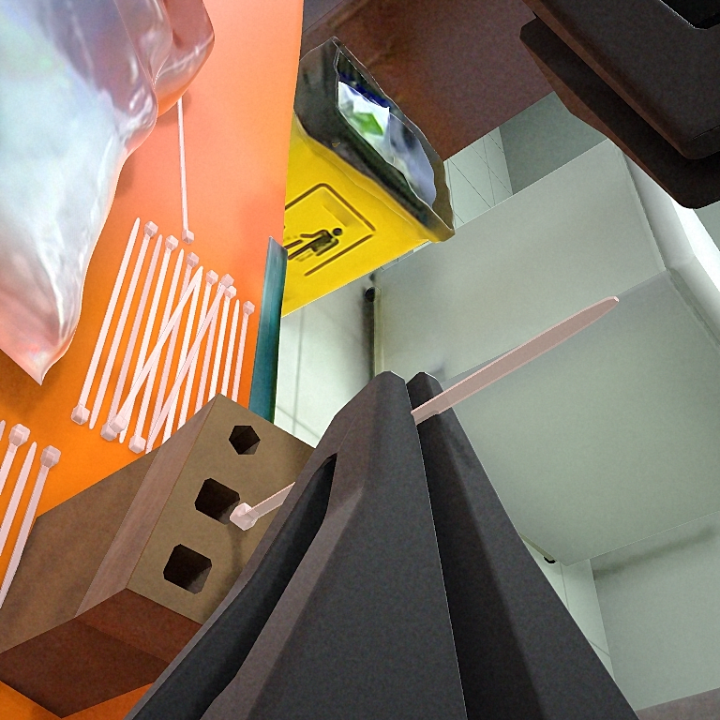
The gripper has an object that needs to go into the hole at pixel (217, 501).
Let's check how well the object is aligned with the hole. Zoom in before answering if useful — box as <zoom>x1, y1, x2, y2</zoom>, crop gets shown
<zoom>150, 460, 290, 600</zoom>
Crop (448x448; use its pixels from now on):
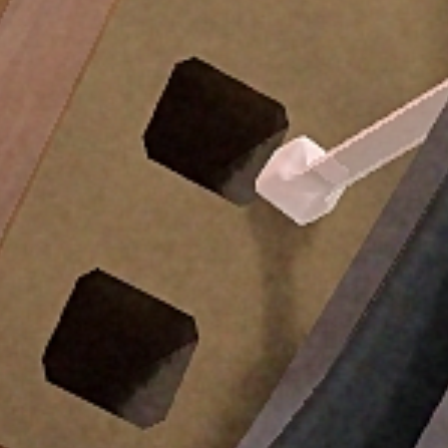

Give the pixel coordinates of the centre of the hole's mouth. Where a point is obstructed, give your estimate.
[217, 131]

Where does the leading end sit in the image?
[288, 189]

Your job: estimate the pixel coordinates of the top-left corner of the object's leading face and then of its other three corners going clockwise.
[274, 148], [328, 188], [301, 230], [247, 189]

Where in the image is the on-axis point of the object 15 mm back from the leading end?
[394, 125]

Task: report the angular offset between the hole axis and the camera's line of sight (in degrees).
27

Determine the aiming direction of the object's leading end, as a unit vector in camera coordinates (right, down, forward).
[-0.50, 0.38, 0.78]

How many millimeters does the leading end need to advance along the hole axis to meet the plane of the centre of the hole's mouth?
1.0 mm

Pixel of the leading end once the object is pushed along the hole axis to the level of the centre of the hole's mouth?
[281, 193]

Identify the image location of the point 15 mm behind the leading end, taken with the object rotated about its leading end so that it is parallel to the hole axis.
[397, 125]

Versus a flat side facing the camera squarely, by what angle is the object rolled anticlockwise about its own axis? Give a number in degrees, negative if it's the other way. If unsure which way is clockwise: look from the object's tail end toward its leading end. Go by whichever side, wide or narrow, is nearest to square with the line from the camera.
25

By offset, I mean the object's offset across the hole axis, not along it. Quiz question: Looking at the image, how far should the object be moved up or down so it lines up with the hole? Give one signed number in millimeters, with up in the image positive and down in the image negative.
+3.2 mm

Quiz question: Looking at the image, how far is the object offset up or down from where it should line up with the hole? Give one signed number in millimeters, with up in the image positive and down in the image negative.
-3.2 mm

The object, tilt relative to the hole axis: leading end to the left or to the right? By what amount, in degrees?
1 deg right

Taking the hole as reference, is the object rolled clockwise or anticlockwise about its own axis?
Clockwise
